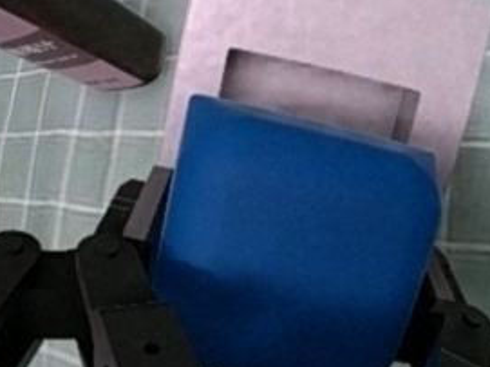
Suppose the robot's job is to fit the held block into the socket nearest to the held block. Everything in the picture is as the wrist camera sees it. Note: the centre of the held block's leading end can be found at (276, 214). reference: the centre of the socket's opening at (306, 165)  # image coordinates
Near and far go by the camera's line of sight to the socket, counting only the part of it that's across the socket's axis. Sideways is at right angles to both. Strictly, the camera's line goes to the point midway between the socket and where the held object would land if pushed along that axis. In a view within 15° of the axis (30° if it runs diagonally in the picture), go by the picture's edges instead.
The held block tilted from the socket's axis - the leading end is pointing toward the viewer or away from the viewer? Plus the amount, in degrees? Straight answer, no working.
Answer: away, 8 degrees
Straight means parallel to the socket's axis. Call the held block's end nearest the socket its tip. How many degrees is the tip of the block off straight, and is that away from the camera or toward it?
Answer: 8°, away from the camera
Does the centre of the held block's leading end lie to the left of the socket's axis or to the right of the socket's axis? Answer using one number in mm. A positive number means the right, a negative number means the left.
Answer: -15
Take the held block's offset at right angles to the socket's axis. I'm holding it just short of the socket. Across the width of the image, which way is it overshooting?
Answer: To the left.
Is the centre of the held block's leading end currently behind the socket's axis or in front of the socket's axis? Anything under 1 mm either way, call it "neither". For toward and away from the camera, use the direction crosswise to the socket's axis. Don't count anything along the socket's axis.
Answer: behind
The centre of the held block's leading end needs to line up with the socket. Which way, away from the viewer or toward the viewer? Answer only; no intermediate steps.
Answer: toward
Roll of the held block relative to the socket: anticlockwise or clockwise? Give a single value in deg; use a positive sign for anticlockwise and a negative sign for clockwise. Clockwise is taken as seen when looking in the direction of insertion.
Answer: -2
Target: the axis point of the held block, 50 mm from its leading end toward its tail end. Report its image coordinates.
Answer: (295, 265)
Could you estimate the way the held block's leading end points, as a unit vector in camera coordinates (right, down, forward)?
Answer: [-0.07, -0.20, 0.98]
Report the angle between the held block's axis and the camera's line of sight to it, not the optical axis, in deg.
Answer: 14 degrees
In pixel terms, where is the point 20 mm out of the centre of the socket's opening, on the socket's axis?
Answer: (316, 182)
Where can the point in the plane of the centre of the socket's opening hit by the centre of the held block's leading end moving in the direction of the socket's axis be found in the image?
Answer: (271, 195)
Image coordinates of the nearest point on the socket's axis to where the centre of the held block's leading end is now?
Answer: (315, 181)
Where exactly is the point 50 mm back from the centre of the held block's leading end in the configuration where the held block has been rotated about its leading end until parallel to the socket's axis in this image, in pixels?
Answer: (297, 293)
